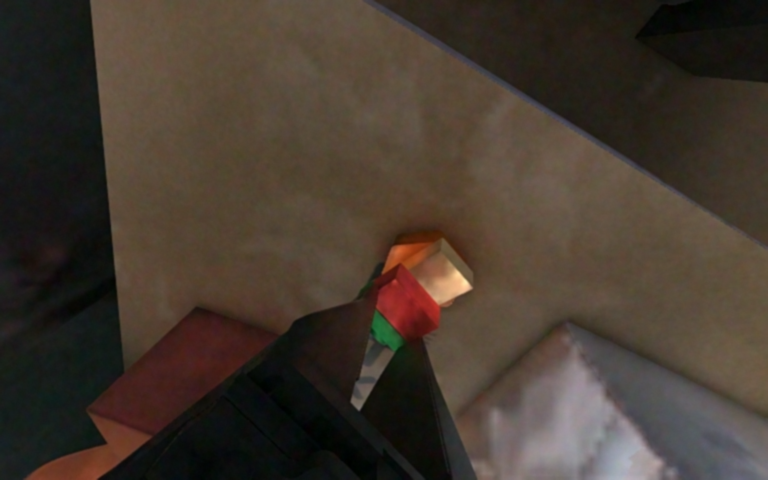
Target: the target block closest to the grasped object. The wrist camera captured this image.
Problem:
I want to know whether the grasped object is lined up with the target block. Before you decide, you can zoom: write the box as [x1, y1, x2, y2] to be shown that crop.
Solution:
[250, 100, 520, 370]
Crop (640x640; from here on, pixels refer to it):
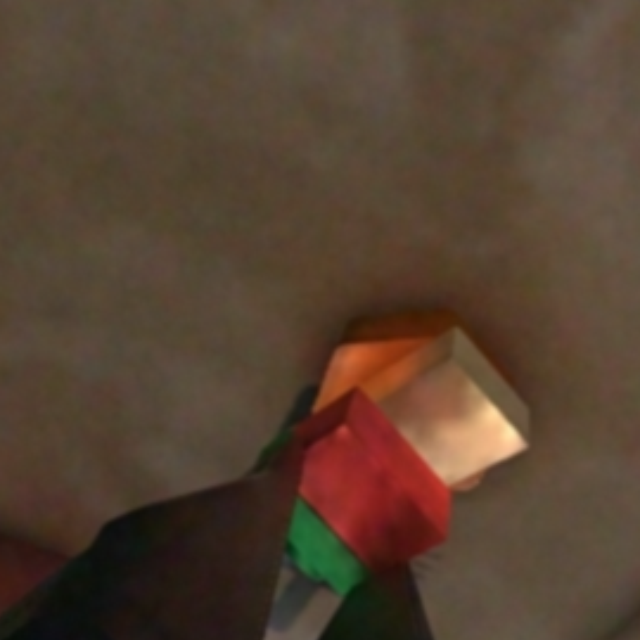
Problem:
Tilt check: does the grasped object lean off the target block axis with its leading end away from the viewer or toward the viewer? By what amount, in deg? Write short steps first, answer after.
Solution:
If it were straight, the grasped object would be seen about 42° from end-on
It's seen about 36° from end-on
Its back end leans 42 - 36 = 6° toward the viewer, so its leading end points away from the viewer
Final answer: away, 6°
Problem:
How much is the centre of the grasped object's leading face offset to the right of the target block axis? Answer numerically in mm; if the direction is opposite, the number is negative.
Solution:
-7.2
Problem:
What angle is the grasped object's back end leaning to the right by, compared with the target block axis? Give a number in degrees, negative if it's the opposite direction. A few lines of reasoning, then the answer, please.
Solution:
Leading end at (355, 469)
10 mm back along its center line: (347, 497)
If it were straight, that would be at (346, 501)
The difference has a component of 0.6 px to the right
At about 4.94 px/mm, that's 0.6 / 4.94 = 0.1 mm
Its back end leans asin(0.1 / 10) = 1° that way, so its leading end points to the left
Final answer: 1
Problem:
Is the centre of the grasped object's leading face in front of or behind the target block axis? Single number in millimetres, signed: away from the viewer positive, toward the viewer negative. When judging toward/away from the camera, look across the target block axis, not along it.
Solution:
-8.3
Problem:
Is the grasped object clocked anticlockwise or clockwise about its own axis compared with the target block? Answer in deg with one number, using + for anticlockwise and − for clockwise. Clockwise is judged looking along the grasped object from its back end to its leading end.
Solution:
0
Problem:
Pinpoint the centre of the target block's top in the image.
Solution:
(391, 457)
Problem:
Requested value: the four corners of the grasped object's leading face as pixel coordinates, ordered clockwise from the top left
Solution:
(261, 447), (357, 382), (453, 491), (353, 546)
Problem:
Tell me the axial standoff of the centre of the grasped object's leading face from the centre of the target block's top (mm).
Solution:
16.6 mm
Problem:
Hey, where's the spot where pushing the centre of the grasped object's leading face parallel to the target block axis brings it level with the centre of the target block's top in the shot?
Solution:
(369, 422)
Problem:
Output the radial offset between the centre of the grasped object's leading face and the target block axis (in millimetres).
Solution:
11.0 mm
